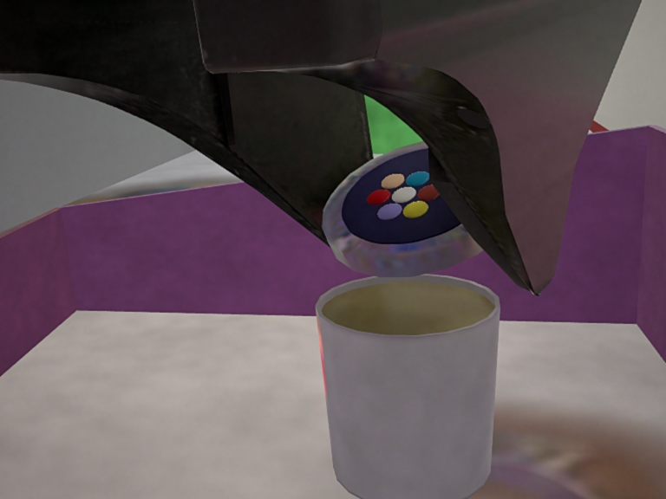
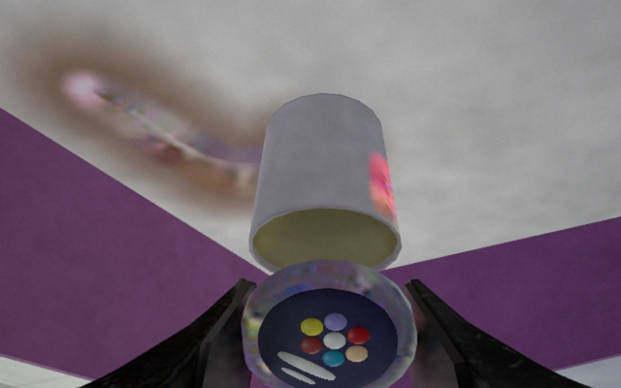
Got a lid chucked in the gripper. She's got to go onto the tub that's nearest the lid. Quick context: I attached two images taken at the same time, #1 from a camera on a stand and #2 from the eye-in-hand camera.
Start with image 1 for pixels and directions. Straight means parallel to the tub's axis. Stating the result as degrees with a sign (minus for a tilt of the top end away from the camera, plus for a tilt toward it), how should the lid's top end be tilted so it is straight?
-23°

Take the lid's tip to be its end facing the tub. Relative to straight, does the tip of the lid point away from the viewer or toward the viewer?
away

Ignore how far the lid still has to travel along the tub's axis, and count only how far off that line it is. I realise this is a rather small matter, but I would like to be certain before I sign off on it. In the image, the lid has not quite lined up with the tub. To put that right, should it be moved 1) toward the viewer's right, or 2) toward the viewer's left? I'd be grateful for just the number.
2

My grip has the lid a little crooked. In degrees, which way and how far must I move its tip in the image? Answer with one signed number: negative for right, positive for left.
14°

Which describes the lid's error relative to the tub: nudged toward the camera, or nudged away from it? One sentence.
It's nudged away from the camera.

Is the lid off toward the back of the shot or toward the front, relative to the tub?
Toward the back

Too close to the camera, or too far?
Too far.
